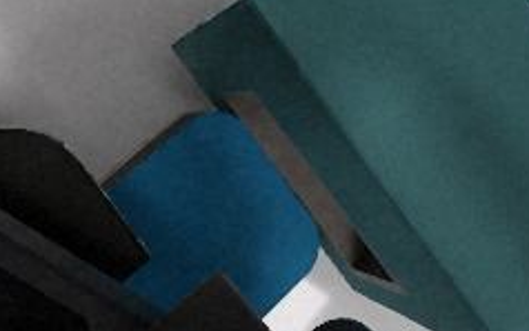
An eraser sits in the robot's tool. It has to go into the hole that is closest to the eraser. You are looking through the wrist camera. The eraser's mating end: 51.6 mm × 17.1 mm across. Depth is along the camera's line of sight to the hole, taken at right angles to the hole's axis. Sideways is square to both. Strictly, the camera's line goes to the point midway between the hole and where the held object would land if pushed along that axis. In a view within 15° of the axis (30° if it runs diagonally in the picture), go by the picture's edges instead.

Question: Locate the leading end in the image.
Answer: [268, 168]

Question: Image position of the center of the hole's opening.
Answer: [307, 189]

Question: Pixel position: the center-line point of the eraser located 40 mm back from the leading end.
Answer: [150, 272]

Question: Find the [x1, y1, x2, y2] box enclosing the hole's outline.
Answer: [227, 101, 392, 283]

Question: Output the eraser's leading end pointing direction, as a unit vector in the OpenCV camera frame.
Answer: [0.76, -0.56, 0.33]

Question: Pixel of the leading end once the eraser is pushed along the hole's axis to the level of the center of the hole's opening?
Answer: [267, 168]

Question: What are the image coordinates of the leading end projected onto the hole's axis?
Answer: [307, 189]

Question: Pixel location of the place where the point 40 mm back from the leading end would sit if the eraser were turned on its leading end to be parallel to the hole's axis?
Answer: [152, 274]

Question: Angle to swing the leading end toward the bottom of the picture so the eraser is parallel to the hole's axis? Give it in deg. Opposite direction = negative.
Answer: -1

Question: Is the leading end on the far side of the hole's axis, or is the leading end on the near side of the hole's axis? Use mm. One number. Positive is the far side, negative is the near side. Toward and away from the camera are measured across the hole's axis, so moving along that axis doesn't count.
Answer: 14.5

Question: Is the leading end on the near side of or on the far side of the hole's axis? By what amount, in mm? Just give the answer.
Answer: far side, 14.5 mm
